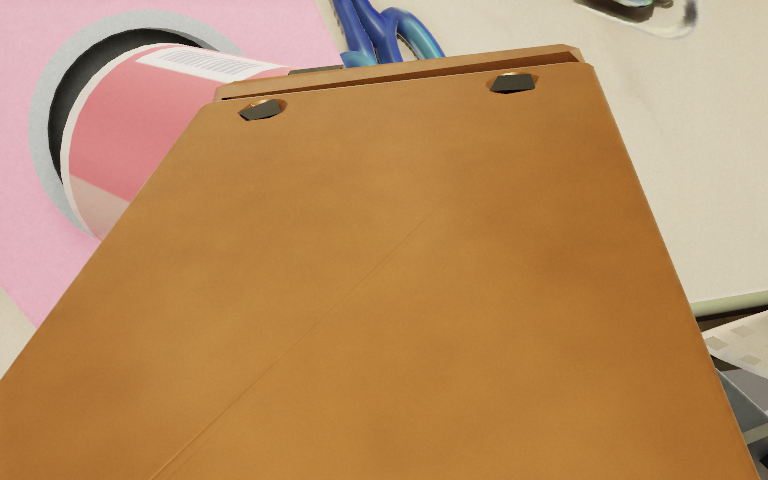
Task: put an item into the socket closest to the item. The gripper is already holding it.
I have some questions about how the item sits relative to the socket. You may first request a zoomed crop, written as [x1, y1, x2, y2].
[0, 0, 470, 470]
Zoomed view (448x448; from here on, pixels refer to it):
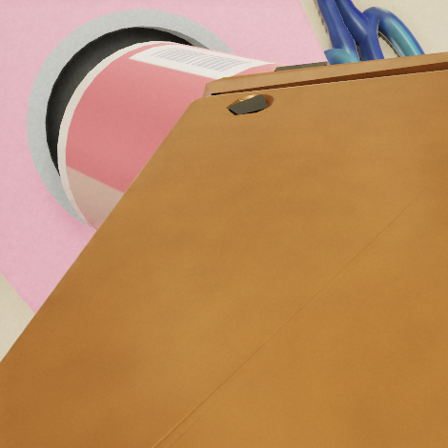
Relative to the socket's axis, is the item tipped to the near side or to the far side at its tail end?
Far side
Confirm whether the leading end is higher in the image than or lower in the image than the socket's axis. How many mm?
Lower, 5.8 mm
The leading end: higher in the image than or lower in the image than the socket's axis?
Lower
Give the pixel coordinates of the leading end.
(160, 147)
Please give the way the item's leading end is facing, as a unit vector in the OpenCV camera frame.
[-0.74, -0.28, 0.62]
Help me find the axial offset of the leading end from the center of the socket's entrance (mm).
17.1 mm
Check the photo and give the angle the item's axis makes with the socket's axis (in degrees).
17.8 deg
